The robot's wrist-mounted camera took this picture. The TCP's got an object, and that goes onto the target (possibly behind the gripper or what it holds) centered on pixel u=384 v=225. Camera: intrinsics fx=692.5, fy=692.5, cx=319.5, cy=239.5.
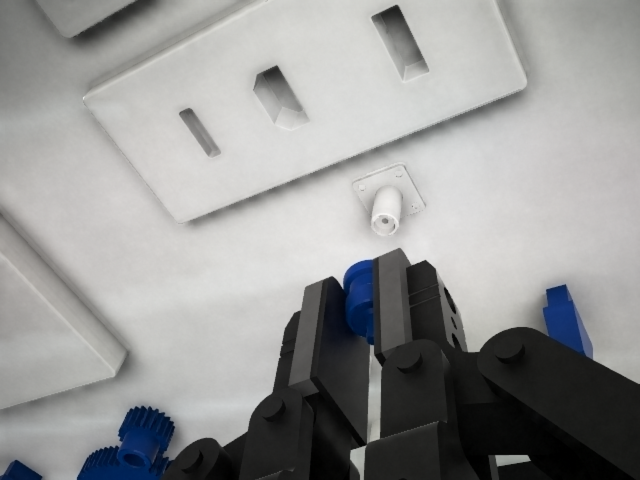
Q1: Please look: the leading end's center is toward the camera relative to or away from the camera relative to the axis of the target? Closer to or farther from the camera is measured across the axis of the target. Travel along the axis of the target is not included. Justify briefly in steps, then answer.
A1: Leading end at (370, 279), target at (384, 225)
Gap along the axis ≈ 29.3 mm
Pushed straight on, it lands at (382, 213)
Its miss has a component of 11.4 px toward the camera
Scale that way ≈ 2.79 px/mm
Offset = 11.4 / 2.79 = 4.1 mm
Answer: Toward
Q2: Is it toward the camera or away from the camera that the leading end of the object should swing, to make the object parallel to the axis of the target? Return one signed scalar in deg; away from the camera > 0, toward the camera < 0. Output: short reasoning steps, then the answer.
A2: Leading end at (370, 279)
10 mm back along its center line: (372, 306)
If it were straight, that would be at (366, 306)
The difference has a component of 0.7 px toward the camera
At about 2.99 px/mm, that's 0.7 / 2.99 = 0.2 mm
Its rear end leans asin(0.2 / 10) = 1° that way, so its leading end points away from the camera
Answer: -1
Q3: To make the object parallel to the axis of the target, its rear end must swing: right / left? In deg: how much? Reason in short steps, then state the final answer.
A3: Leading end at (370, 279)
10 mm back along its center line: (372, 306)
If it were straight, that would be at (366, 306)
The difference has a component of 5.8 px right
At about 4.12 px/mm, that's 5.8 / 4.12 = 1.4 mm
Its rear end leans asin(1.4 / 10) = 8° that way, so its leading end points left
Answer: 8° left
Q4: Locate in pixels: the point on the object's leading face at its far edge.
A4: (367, 300)
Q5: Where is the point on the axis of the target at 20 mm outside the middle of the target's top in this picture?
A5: (377, 269)
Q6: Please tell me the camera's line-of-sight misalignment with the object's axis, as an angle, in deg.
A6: 41
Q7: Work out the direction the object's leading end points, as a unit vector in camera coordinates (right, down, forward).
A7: [0.02, -0.60, 0.80]
